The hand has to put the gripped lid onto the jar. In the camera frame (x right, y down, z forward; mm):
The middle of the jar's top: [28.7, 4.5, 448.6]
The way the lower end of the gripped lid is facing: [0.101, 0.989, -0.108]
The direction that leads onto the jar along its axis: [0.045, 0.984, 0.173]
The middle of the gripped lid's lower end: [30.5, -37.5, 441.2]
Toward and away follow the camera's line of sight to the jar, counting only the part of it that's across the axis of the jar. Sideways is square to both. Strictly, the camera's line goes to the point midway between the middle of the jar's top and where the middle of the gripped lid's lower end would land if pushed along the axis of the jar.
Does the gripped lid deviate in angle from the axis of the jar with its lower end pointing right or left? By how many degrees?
right, 4°
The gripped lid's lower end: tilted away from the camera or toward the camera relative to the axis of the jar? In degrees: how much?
toward, 16°
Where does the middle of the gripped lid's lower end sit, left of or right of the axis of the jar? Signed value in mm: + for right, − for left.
4
